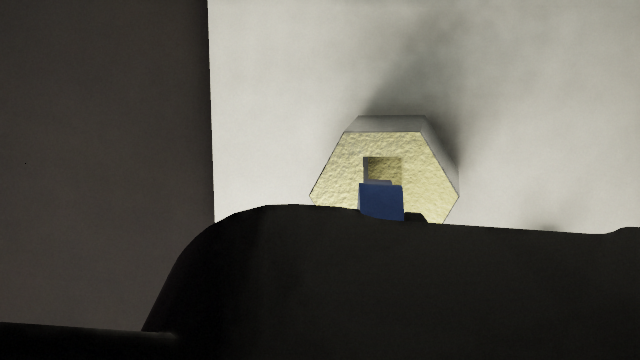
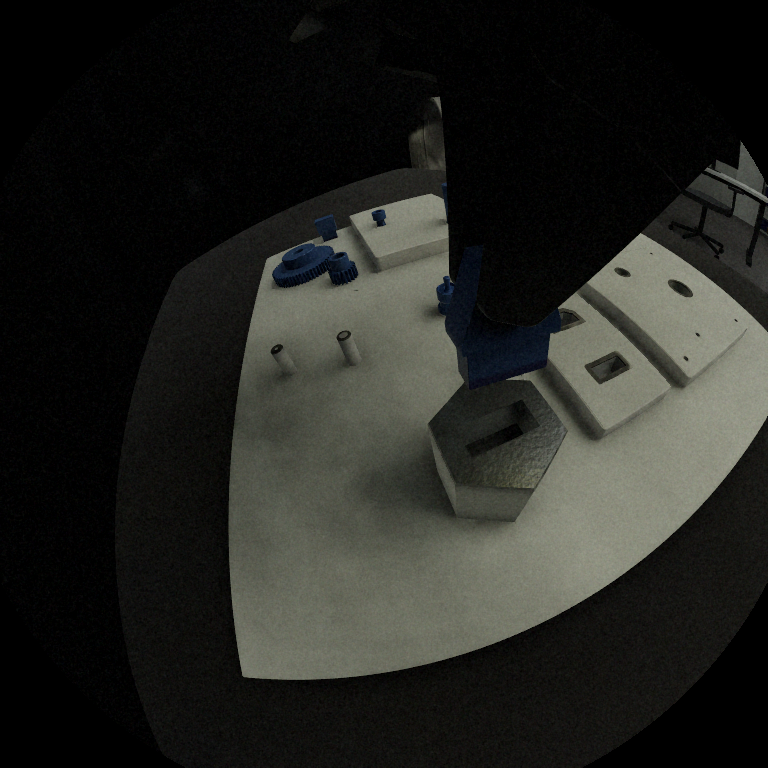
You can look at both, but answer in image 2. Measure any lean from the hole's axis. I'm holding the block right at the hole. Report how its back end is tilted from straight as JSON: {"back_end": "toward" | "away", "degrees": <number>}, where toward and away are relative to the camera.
{"back_end": "away", "degrees": 8}

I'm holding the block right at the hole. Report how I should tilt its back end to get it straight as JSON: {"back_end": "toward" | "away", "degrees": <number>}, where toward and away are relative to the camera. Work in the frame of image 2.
{"back_end": "toward", "degrees": 8}

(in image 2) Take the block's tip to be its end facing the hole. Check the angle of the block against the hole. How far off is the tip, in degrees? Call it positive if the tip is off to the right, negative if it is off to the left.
+3°

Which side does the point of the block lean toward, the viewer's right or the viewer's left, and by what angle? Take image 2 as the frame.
The viewer's right, 3°

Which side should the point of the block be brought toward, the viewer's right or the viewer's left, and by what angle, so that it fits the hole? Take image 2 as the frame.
The viewer's left, 3°

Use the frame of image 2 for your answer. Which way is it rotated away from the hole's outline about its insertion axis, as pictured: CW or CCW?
CW

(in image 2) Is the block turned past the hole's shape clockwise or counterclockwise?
clockwise
